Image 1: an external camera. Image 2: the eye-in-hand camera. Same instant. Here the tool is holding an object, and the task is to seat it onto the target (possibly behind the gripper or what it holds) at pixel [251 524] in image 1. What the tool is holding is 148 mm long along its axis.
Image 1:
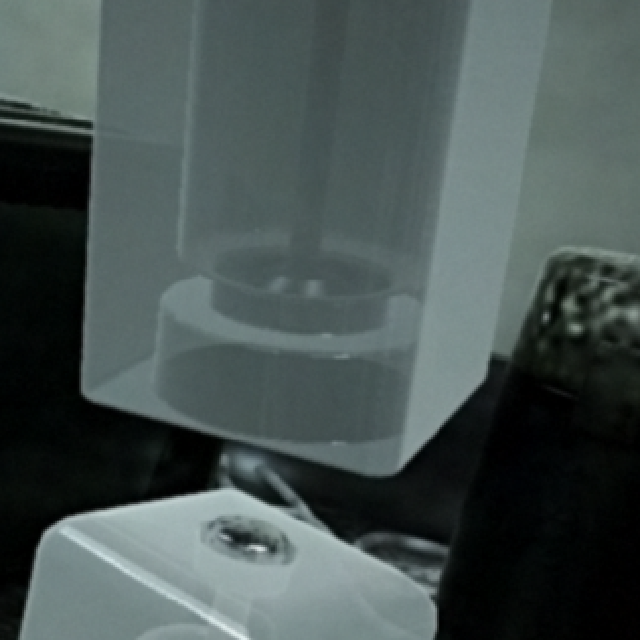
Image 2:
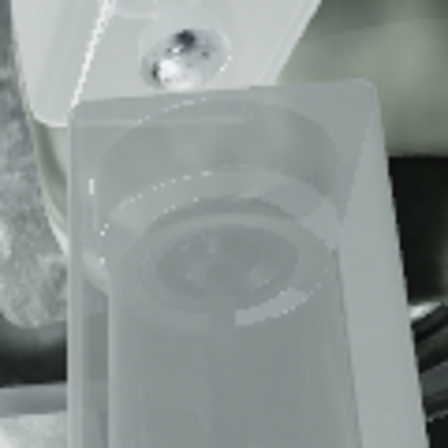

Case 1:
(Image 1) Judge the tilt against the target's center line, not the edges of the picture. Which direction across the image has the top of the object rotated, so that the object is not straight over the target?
Left

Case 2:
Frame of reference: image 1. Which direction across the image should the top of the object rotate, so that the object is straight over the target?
Right

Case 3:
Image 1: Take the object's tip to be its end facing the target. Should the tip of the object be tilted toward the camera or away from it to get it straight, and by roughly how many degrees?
Toward the camera, 7°

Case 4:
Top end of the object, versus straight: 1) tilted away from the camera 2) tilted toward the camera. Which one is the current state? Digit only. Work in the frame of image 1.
2

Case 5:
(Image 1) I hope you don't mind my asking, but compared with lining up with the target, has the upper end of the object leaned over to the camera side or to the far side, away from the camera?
Camera side
